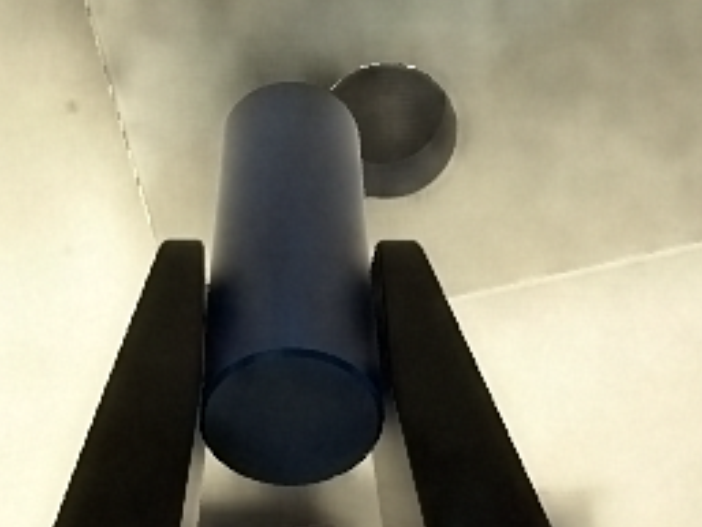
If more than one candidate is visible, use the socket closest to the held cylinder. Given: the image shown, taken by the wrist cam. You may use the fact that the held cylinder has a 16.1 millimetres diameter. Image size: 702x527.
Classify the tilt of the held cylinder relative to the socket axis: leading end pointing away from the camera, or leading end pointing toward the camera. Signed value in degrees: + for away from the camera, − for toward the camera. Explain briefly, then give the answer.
If it were straight, the held cylinder would be seen about 17° from end-on
It's seen about 30° from end-on
Its rear end leans 30 - 17 = 13° away from the camera, so its leading end points toward the camera
Answer: -13
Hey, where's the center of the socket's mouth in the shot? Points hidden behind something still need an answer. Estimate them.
(387, 131)
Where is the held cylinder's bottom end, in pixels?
(290, 140)
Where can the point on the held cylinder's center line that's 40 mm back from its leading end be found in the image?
(290, 357)
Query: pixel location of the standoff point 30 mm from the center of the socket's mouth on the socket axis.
(404, 217)
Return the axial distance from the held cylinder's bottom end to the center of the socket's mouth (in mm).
3.7 mm
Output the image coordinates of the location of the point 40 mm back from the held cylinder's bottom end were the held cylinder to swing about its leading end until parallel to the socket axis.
(284, 271)
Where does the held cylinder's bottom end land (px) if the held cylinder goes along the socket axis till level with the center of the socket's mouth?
(290, 132)
